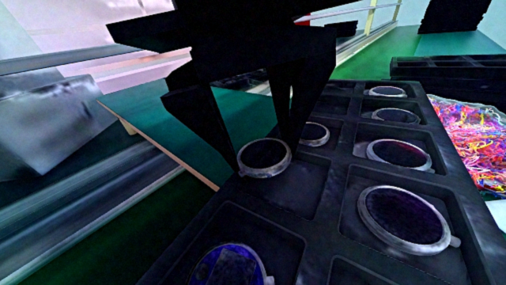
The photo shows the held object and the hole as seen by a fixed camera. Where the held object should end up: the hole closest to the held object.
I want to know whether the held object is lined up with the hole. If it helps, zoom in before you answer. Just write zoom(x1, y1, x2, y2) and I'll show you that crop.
zoom(140, 45, 380, 285)
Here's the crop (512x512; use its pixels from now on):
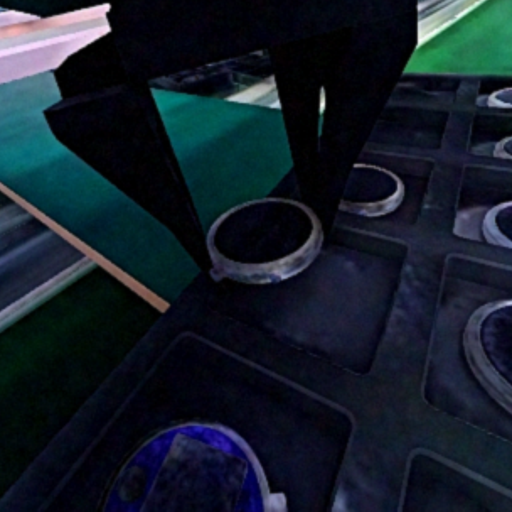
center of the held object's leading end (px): (265, 244)
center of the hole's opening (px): (312, 272)
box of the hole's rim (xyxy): [202, 210, 411, 379]
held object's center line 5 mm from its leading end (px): (263, 234)
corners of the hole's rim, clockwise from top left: (278, 210), (411, 242), (369, 379), (202, 305)
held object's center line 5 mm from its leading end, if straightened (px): (264, 234)
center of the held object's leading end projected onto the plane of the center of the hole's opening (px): (267, 263)

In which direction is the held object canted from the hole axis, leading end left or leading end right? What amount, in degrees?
4° right

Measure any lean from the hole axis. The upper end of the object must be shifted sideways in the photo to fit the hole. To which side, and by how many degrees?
Right, 4°

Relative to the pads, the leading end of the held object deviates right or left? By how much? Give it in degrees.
0°

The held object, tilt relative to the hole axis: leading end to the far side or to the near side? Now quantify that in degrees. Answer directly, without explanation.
1° to the near side

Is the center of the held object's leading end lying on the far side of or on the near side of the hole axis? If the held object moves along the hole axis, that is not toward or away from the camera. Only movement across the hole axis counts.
far side

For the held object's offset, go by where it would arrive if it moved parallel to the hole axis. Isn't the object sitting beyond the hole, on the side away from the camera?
Yes
